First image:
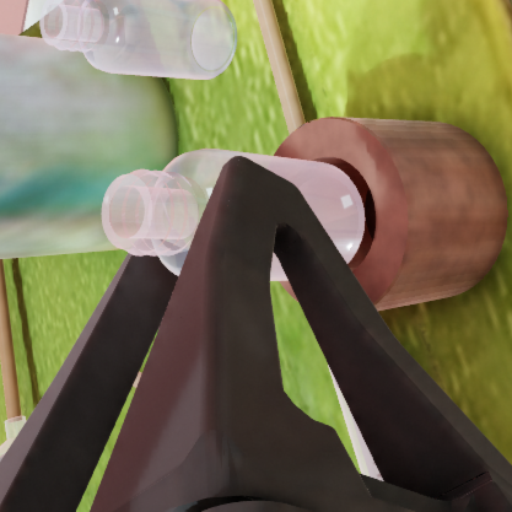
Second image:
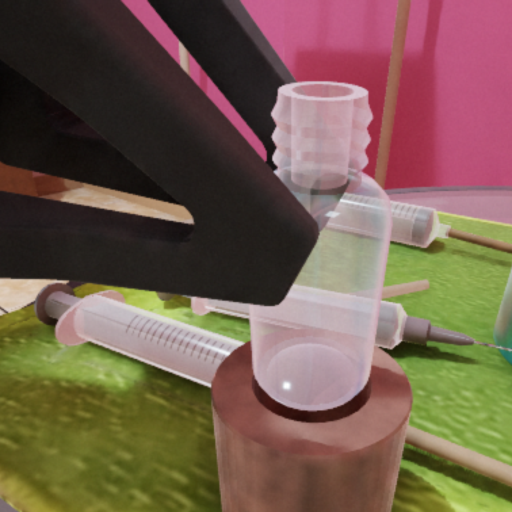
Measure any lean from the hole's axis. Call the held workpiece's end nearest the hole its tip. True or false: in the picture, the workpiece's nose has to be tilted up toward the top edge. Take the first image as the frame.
True
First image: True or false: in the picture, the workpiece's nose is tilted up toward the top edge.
False
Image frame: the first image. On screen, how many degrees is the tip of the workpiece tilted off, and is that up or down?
4°, down
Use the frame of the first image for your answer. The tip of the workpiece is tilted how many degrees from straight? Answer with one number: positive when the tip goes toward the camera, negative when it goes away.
-5°
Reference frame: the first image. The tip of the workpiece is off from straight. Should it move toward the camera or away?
toward
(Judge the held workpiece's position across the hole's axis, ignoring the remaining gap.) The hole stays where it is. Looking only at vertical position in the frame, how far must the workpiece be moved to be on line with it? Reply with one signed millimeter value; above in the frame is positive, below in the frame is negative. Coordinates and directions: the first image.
+1 mm
